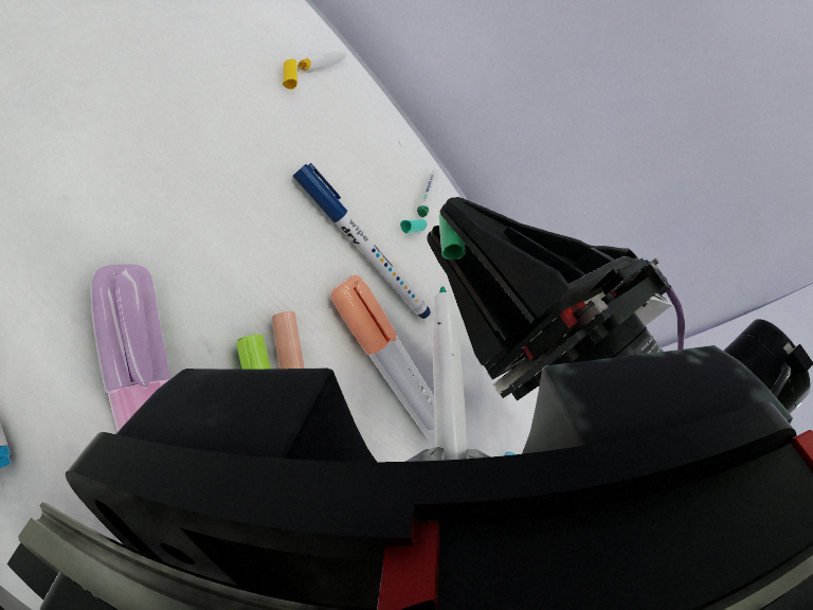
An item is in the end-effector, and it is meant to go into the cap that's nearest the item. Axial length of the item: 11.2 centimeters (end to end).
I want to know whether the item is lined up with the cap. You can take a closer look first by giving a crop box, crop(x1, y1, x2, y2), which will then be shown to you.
crop(380, 230, 520, 370)
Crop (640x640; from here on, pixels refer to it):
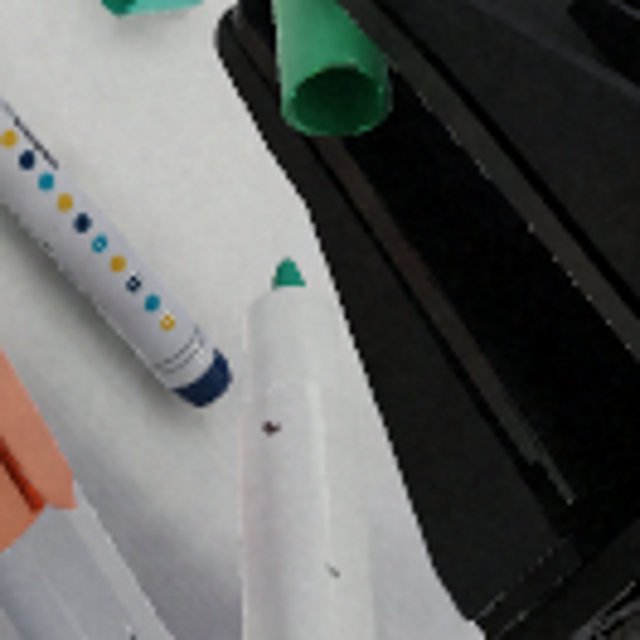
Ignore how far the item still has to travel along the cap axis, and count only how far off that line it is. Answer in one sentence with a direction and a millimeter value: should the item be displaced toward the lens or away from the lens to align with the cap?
It should be displaced 1.6 mm toward the lens.
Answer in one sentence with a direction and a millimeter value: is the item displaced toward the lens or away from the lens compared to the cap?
It is displaced 1.6 mm away from the lens.
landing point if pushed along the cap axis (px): (275, 118)
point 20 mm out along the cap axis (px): (353, 236)
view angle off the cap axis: 43.7°
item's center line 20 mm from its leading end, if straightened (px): (297, 418)
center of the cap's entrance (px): (337, 101)
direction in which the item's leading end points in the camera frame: [0.00, -0.84, 0.54]
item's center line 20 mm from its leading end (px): (297, 429)
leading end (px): (286, 259)
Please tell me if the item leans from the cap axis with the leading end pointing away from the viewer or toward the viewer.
toward
